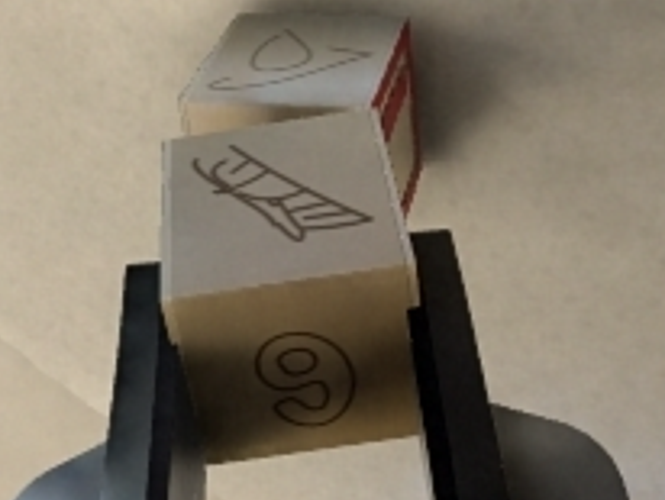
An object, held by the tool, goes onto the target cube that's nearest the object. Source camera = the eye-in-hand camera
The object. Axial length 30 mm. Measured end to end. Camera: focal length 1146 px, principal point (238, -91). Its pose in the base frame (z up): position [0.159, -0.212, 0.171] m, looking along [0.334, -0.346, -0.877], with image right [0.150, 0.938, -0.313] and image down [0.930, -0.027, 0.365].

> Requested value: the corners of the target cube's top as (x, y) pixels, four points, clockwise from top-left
(177, 98), (371, 108), (389, 280), (205, 261)
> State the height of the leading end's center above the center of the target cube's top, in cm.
0.8 cm
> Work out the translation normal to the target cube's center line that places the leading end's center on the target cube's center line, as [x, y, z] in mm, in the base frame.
[3.2, -2.8, 0.0]
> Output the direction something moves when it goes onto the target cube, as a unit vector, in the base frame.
[0.00, 0.00, -1.00]
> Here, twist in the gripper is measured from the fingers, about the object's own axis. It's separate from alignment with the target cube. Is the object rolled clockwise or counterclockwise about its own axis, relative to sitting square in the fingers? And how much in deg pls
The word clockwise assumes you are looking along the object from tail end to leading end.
Counterclockwise, 1°
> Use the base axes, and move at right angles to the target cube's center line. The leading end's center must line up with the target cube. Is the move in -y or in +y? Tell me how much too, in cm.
-y, 0.3 cm
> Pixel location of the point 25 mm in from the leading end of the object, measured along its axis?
(299, 341)
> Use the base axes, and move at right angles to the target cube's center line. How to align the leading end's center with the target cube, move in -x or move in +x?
+x
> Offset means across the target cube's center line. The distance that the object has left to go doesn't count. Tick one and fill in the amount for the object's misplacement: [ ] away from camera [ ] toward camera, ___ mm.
Toward camera, 4 mm
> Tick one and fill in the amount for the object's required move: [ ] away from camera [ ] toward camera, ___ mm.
Away from camera, 4 mm
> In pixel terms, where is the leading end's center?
(283, 203)
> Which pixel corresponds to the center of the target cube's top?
(283, 189)
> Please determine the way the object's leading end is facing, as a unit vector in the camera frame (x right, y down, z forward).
[-0.05, -0.45, 0.89]
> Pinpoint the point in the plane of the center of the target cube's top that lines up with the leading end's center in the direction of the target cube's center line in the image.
(298, 172)
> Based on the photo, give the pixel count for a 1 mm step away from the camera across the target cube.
5.3
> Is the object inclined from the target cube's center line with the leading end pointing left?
Yes
